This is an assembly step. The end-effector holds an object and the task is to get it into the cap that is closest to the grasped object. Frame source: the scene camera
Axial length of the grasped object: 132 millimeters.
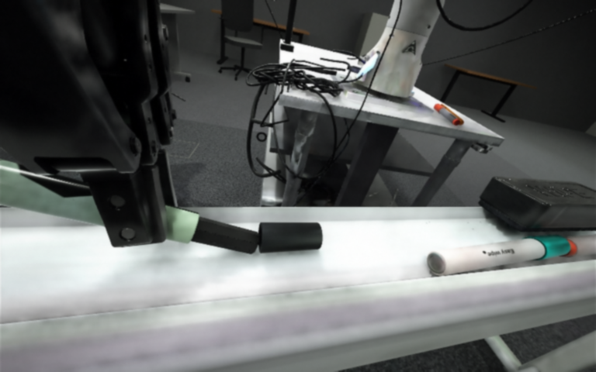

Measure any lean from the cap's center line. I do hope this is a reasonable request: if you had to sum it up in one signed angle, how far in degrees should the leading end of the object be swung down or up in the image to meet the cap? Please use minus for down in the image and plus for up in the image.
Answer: +15°
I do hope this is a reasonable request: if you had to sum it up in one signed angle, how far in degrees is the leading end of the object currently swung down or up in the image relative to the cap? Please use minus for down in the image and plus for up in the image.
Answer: -15°
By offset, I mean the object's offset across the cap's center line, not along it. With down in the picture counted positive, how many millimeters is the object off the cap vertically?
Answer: 3.1 mm
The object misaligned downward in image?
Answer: Yes
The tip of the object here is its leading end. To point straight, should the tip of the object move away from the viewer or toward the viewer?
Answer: toward
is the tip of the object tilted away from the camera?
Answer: yes
